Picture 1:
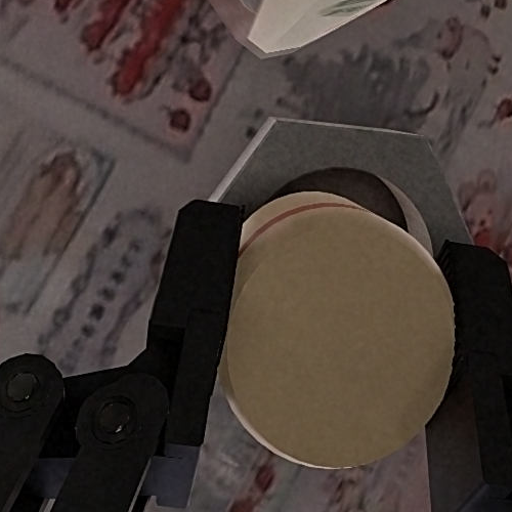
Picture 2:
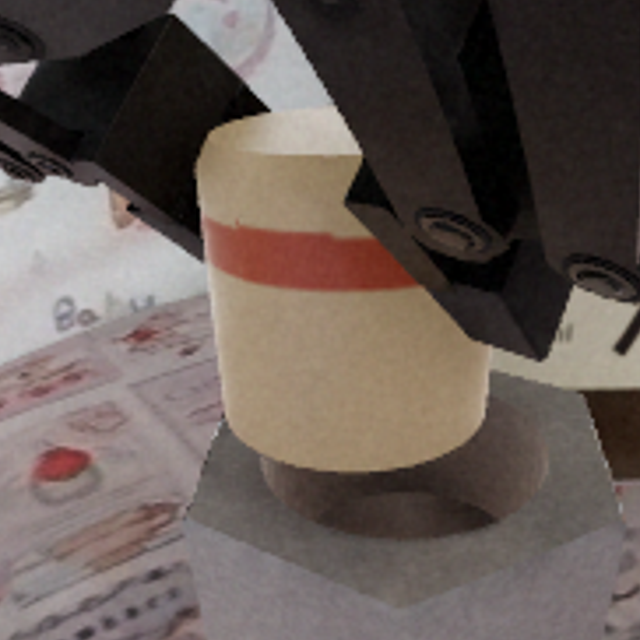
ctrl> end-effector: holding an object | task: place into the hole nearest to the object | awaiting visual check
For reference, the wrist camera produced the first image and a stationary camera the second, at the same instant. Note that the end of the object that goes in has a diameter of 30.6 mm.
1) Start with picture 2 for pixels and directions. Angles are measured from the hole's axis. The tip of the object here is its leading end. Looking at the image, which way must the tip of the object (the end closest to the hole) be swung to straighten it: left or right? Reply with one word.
right

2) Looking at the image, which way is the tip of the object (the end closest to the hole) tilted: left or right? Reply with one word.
left

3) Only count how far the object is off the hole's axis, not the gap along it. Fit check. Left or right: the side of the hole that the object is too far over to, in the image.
Left

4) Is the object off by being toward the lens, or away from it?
Away from the lens, 1.1 mm.
